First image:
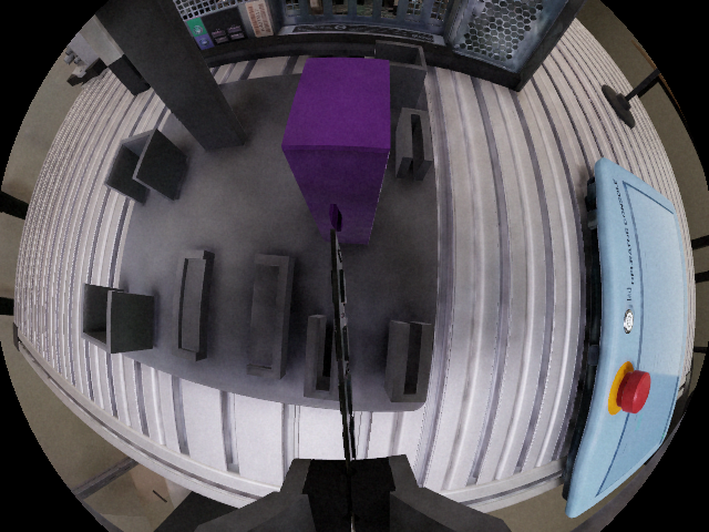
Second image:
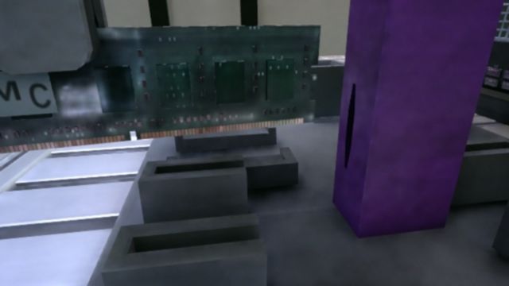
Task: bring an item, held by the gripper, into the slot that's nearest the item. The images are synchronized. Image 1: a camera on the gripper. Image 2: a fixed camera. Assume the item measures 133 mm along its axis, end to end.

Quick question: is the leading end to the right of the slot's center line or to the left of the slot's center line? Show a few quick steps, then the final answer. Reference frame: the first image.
Leading end at (336, 244), slot at (336, 219)
Gap along the axis ≈ 13.9 mm
Pushed straight in, it lands at (340, 199)
Its miss has a component of 2.7 px right
Scale that way ≈ 3.0 px/mm
Offset = 2.7 / 3.0 = 0.9 mm
Answer: Right

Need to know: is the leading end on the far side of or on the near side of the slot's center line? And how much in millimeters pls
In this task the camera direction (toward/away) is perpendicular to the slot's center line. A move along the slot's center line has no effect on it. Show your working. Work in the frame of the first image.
The first image: leading end at (336, 244), slot at (336, 219)
The second image: leading end at (316, 76), slot at (349, 128)
Let g be the gap along the axis, d the offset away from the first image's camera, and s the offset to the right in the first image
s ≈ 0.9 mm
In the first image it looks 7.0 mm out along the axis: 0.95 g + 0.32 d = 7.0
In the second image it looks -16.6 mm across the axis (down is positive): 0.9 d + 0.44 s = -16.6
Solving: g = 13.7 mm, d = -18.9 mm
Answer: Near side, 18.9 mm

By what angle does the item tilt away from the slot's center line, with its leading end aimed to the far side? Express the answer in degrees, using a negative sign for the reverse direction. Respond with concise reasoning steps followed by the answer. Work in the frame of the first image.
Leading end at (336, 244)
50 mm back along its center line: (349, 417)
If it were straight, that would be at (325, 416)
The difference has a component of 2.1 px to the near side
At about 1.46 px/mm, that's 2.1 / 1.46 = 1.4 mm
Its tail end leans asin(1.4 / 50) = 2° that way, so its leading end points to the far side
Answer: 2
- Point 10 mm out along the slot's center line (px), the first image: (333, 246)
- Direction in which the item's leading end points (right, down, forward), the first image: [-0.07, -0.98, 0.17]
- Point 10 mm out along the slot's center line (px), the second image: (321, 130)
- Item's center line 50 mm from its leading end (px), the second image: (143, 86)
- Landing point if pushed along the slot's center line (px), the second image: (359, 74)

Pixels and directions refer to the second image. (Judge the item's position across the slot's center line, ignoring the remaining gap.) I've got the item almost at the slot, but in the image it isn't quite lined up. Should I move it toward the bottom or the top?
bottom
